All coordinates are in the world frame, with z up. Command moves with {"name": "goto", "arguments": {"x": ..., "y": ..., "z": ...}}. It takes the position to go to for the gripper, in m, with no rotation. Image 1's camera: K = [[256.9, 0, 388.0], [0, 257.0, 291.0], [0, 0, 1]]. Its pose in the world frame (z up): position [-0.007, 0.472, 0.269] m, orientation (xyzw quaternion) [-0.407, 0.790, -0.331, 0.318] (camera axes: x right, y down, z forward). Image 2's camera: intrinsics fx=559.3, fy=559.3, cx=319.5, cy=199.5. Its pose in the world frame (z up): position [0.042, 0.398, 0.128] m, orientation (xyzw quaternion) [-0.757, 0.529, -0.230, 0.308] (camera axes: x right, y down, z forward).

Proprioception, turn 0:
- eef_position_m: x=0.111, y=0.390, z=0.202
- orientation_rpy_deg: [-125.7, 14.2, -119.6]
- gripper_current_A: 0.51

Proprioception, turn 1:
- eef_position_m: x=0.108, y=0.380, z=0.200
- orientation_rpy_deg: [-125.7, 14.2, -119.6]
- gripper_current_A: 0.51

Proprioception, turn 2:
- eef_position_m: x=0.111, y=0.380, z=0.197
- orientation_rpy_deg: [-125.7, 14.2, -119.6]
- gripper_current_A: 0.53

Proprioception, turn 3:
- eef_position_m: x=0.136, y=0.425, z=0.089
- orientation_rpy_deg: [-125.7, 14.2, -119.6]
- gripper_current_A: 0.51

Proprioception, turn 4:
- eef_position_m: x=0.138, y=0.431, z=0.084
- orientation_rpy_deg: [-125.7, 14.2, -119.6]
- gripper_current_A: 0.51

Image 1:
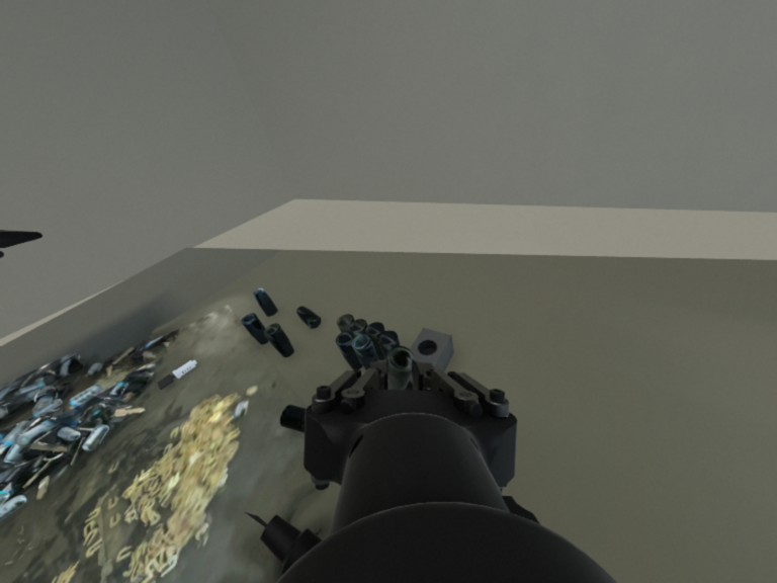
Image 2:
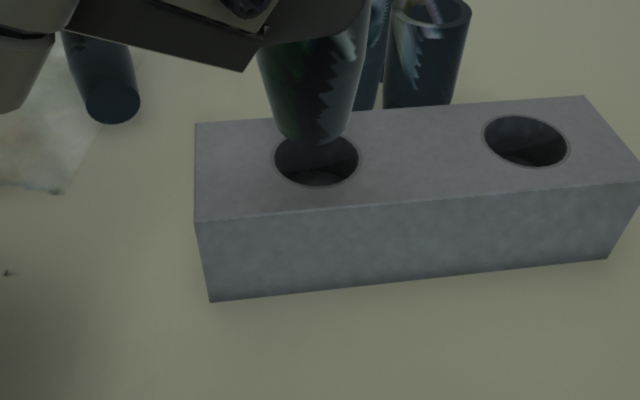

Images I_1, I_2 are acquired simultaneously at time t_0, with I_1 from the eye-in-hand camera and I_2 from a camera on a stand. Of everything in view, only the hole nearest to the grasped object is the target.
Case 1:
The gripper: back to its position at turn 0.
{"name": "goto", "arguments": {"x": 0.111, "y": 0.390, "z": 0.202}}
